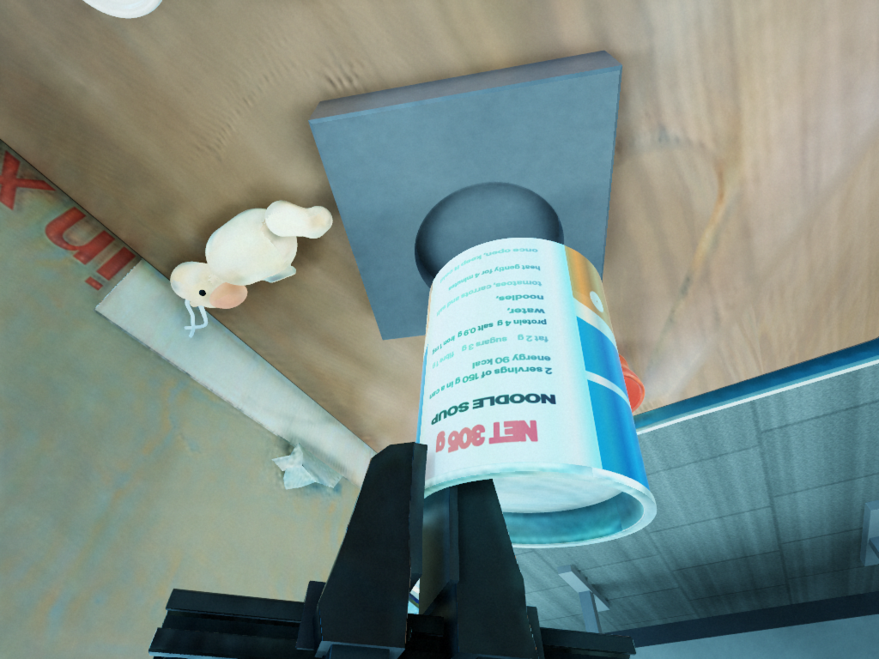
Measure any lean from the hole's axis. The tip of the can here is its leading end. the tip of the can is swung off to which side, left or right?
right
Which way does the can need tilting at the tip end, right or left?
Left
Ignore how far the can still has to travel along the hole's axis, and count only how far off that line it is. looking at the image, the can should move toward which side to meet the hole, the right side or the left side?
the left side
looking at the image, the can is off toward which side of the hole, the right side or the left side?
the right side
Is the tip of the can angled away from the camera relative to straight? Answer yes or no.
no
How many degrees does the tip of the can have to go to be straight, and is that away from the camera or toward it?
9°, away from the camera
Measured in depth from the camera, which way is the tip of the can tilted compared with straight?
Toward the camera
